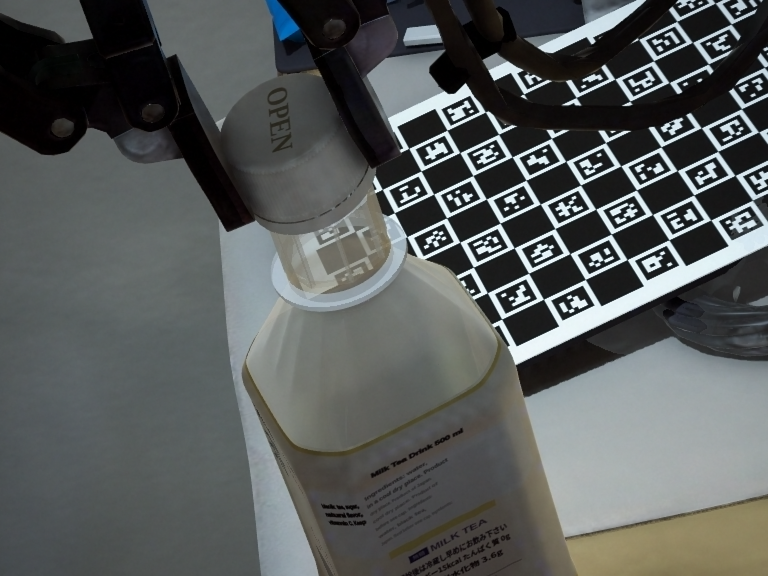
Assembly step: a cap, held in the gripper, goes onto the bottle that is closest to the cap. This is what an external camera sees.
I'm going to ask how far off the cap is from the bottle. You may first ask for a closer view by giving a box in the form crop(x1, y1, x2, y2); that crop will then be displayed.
crop(200, 60, 420, 280)
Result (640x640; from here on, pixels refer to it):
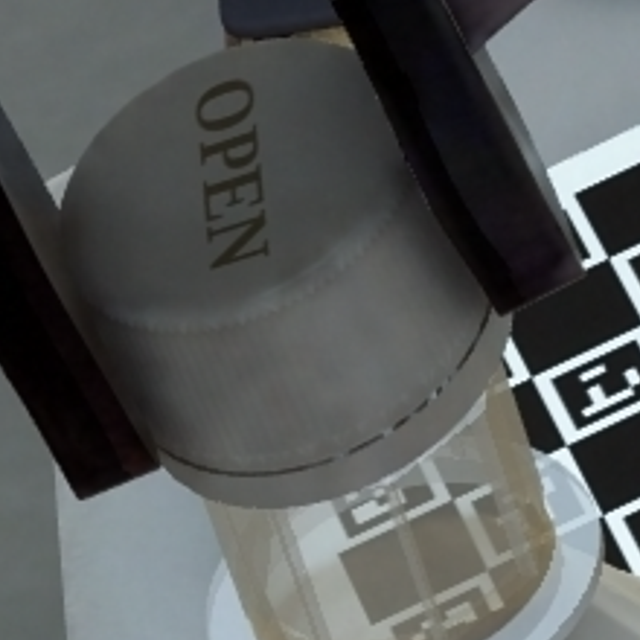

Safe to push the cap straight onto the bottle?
No. Tilt the cap's rear end 6.8° to the right and 4.7° further from the camera, pivoting on its bottom. Then slide it straight on.
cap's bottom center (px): [327, 356]
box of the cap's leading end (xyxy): [143, 208, 514, 509]
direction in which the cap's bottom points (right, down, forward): [0.33, 0.63, 0.70]
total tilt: 8.3°
